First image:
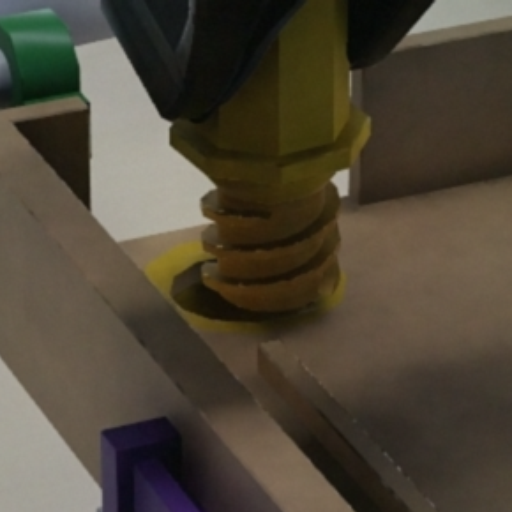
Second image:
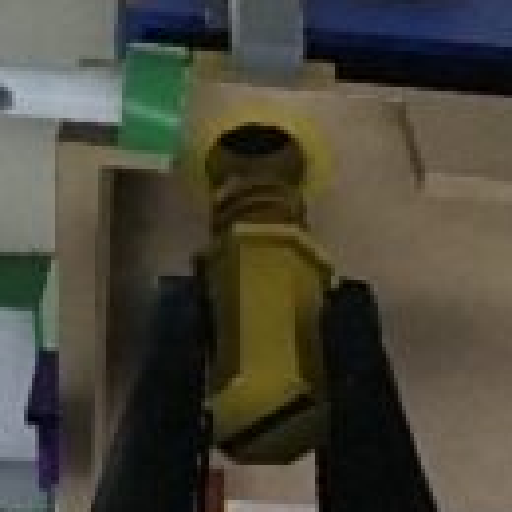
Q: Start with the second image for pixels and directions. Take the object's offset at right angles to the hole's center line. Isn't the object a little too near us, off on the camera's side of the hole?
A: No
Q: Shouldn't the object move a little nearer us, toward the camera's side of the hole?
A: Yes
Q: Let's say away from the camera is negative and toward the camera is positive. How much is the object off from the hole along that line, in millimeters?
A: -6 mm
